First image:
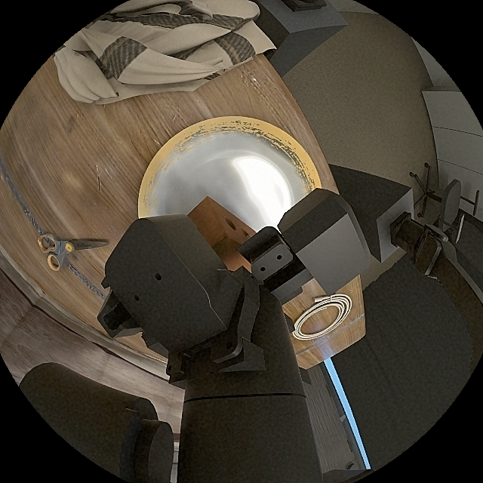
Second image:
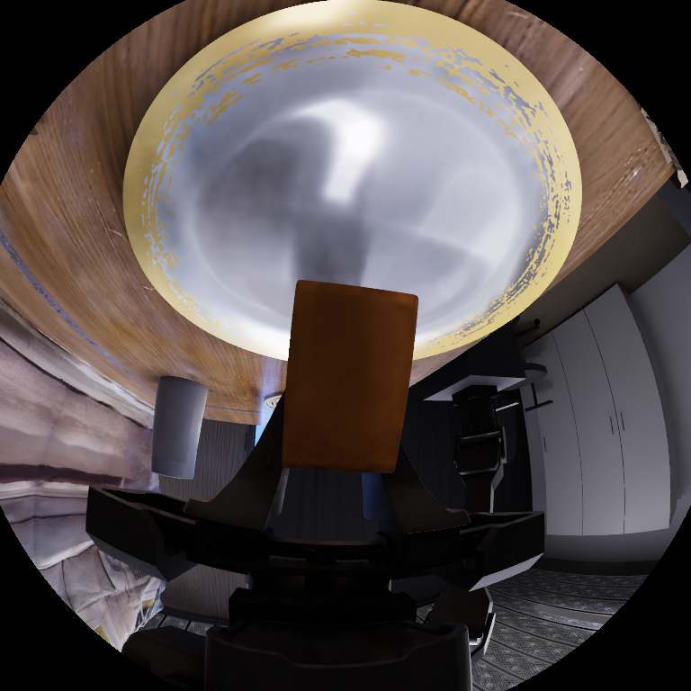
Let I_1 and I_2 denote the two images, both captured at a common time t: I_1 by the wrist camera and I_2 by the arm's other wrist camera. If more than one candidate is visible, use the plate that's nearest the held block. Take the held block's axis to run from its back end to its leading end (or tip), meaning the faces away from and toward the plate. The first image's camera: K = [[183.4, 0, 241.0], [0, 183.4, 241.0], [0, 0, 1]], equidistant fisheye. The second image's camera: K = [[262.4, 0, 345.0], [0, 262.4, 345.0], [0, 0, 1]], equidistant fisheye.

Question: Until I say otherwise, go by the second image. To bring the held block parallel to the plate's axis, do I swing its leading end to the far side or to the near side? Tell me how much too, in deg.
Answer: 28° to the far side
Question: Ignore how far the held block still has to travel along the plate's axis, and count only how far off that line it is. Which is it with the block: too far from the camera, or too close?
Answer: Too close to the camera, 12.4 mm.
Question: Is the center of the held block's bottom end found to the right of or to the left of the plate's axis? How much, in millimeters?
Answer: 7.0 mm left
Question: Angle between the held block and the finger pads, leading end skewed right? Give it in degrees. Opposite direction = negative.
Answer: 0
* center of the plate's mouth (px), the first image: (234, 218)
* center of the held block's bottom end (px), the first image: (224, 225)
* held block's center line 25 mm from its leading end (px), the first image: (232, 241)
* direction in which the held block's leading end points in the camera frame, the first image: [-0.40, -0.74, 0.54]
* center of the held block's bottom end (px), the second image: (343, 304)
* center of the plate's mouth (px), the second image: (356, 278)
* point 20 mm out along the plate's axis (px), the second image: (358, 308)
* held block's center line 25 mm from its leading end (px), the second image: (337, 359)
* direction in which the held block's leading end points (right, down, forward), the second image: [0.11, -0.99, -0.04]
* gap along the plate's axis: 26.0 mm
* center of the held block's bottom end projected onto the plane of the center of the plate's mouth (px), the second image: (343, 262)
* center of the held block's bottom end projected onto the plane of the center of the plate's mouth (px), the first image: (223, 217)
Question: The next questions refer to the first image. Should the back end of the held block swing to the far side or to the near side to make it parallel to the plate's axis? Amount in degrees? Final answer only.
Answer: 27° to the near side
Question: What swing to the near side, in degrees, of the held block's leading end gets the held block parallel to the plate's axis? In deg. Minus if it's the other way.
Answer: -27
